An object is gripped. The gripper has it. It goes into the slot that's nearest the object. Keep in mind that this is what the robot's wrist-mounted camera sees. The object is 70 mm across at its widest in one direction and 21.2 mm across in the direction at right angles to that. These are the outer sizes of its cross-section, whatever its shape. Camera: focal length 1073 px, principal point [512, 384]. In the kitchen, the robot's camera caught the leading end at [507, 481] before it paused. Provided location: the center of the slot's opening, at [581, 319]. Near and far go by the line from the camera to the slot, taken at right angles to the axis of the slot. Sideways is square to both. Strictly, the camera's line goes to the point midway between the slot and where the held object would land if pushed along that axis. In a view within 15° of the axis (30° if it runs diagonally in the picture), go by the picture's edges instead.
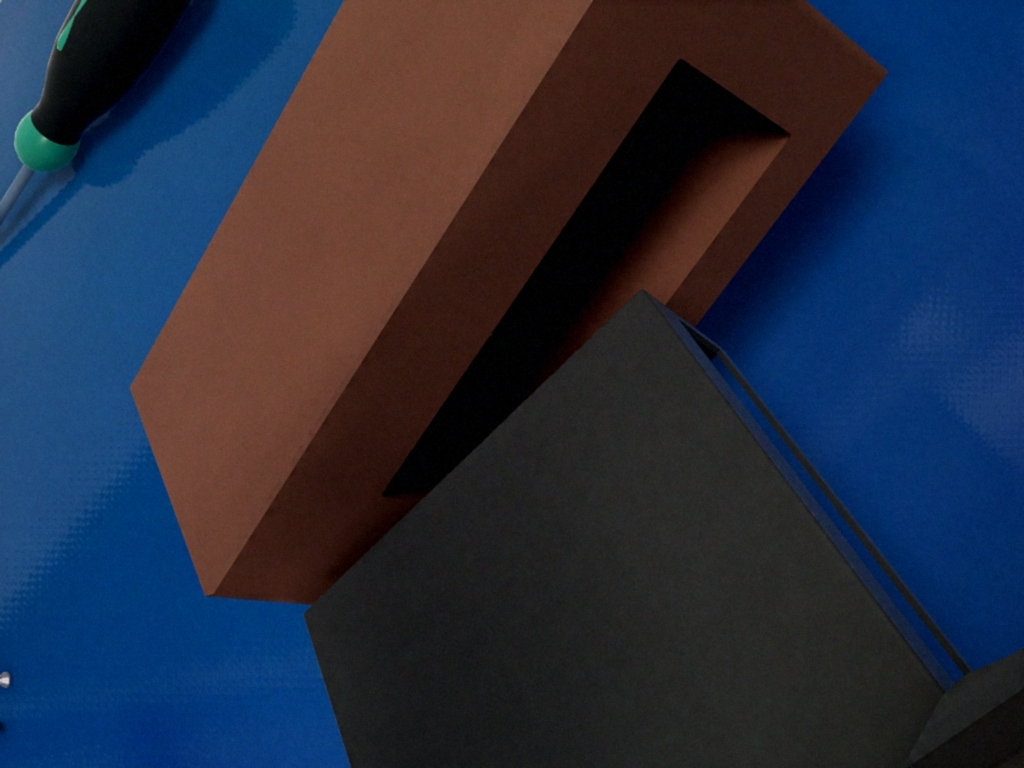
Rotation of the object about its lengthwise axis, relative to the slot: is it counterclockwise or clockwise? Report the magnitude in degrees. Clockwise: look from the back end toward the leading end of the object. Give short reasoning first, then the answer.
Across its leading end, its midline runs from [353, 625] to [682, 317]
Matched to the slot, that would run from [379, 630] to [660, 304]
So it's rolled about 9° clockwise
Answer: 9° clockwise
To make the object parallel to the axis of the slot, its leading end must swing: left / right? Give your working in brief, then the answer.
Leading end at [507, 481]
30 mm back along its center line: [594, 651]
If it were straight, that would be at [613, 637]
The difference has a component of 23.5 px left
At about 7.81 px/mm, that's 23.5 / 7.81 = 3.0 mm
Its back end leans asin(3.0 / 30) = 6° that way, so its leading end points right
Answer: left
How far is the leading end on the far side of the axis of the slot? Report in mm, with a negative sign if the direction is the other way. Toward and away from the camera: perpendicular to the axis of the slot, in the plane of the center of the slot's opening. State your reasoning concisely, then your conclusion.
Leading end at [507, 481], slot at [581, 319]
Gap along the axis ≈ 10.1 mm
Pushed straight in, it lands at [477, 437]
Its miss has a component of 30.1 px away from the camera
Scale that way ≈ 4.37 px/mm
Offset = 30.1 / 4.37 = 6.9 mm
Answer: 6.9
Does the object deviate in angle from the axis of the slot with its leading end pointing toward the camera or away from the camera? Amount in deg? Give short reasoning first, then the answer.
Leading end at [507, 481]
30 mm back along its center line: [594, 651]
If it were straight, that would be at [613, 637]
The difference has a component of 1.1 px away from the camera
At about 3.75 px/mm, that's 1.1 / 3.75 = 0.3 mm
Its back end leans asin(0.3 / 30) = 1° that way, so its leading end points toward the camera
Answer: 1° toward
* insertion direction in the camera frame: [-0.45, -0.60, 0.66]
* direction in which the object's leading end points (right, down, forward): [-0.38, -0.66, 0.65]
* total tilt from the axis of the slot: 6°
